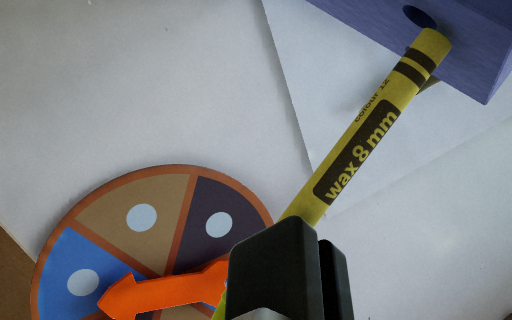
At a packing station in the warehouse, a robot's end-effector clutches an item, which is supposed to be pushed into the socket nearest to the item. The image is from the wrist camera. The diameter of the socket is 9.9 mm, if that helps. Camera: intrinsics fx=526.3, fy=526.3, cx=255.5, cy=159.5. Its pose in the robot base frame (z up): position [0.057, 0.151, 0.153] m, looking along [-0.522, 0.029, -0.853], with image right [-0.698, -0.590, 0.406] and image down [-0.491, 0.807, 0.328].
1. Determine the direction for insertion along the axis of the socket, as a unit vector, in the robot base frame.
[0.00, -1.00, 0.00]

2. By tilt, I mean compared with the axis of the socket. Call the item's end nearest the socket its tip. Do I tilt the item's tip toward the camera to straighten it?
No.

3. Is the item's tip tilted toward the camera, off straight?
Yes.

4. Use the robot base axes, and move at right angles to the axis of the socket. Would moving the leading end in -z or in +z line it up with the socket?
-z

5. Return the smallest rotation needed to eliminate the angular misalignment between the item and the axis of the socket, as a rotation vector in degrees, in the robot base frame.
[2, 0, -1]

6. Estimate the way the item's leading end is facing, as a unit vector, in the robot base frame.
[0.01, -1.00, 0.04]

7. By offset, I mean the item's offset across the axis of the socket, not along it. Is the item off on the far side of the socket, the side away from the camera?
No

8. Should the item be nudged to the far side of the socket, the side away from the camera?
Yes
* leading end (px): [438, 37]
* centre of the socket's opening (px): [419, 18]
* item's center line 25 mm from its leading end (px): [373, 121]
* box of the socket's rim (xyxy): [402, 5, 437, 30]
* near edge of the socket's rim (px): [423, 11]
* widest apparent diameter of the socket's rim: 41 px
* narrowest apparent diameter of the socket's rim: 15 px
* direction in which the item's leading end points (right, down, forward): [0.60, -0.80, -0.07]
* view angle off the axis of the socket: 69.9°
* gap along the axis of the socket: 2 mm
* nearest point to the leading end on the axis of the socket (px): [414, 25]
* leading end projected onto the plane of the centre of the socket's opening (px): [443, 29]
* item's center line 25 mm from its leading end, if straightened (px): [375, 121]
